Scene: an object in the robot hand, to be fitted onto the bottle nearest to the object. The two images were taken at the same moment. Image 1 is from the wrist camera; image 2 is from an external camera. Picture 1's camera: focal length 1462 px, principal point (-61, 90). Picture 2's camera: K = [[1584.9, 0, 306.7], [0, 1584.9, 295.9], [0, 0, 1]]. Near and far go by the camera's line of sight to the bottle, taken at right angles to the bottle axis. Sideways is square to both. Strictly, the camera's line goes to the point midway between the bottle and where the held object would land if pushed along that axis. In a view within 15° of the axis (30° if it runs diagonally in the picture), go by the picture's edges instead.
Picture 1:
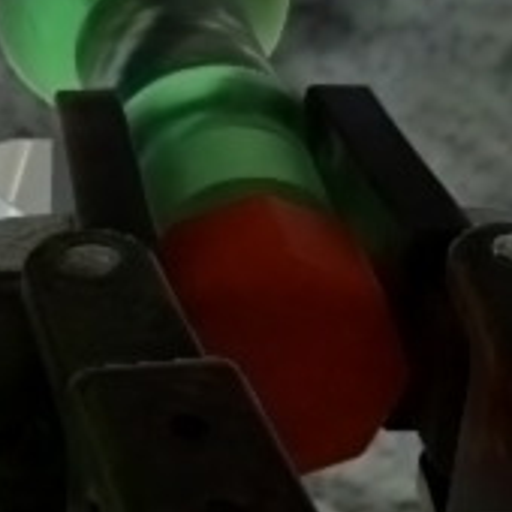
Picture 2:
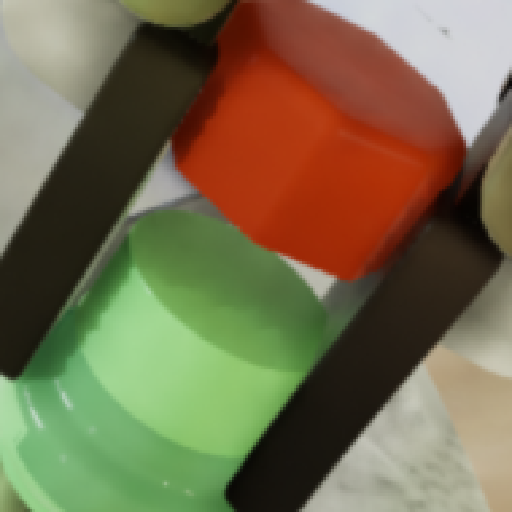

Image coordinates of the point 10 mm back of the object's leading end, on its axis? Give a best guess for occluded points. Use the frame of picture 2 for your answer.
(339, 101)
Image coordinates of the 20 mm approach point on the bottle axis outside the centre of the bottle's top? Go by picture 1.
(289, 379)
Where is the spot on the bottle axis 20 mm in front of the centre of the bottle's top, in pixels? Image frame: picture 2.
(349, 119)
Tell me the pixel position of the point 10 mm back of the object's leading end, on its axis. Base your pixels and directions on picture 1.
(275, 361)
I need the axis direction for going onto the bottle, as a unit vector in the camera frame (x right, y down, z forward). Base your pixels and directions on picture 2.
[-0.52, 0.72, 0.46]
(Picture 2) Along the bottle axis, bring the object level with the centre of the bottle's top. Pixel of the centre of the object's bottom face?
(225, 269)
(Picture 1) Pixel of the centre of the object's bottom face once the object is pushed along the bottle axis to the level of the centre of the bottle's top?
(233, 252)
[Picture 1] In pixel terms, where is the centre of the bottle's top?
(246, 268)
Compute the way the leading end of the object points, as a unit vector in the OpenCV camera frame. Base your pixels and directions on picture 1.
[-0.01, -0.40, 0.92]
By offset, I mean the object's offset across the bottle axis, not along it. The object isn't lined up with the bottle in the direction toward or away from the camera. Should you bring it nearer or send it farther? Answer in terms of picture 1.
Farther
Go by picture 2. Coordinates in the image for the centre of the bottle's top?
(234, 287)
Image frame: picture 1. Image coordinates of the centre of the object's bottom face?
(252, 304)
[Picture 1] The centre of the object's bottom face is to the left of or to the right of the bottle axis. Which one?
left
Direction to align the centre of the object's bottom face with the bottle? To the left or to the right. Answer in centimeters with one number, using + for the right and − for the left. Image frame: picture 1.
+0.07
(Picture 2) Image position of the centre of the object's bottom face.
(280, 188)
